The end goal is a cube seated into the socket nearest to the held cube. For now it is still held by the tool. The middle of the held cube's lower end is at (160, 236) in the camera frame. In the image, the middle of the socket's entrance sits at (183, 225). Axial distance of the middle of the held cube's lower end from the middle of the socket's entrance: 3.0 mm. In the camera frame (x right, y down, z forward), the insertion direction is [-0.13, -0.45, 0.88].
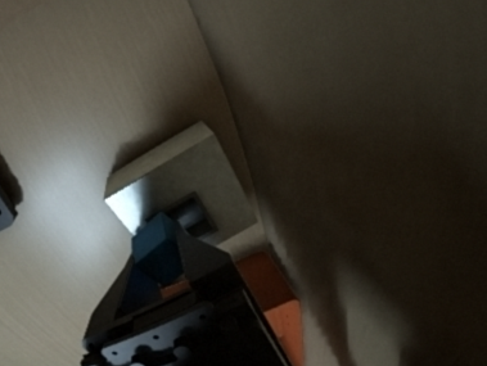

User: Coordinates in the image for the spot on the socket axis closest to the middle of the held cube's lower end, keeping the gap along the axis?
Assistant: (183, 227)
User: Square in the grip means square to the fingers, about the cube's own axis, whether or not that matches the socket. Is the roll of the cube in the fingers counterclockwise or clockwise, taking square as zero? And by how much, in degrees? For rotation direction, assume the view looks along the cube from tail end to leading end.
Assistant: counterclockwise, 14°
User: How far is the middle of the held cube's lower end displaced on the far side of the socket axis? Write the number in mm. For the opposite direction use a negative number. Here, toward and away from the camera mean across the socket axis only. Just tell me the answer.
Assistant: +2.9
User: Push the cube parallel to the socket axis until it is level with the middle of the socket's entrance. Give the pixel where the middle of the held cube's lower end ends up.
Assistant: (160, 233)
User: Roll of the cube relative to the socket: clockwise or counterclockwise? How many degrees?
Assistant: counterclockwise, 14°
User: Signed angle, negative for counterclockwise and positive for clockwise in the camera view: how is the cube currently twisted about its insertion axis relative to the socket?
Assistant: -14°
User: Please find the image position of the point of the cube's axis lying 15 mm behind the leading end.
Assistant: (163, 249)
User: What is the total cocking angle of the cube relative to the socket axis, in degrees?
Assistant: 1°
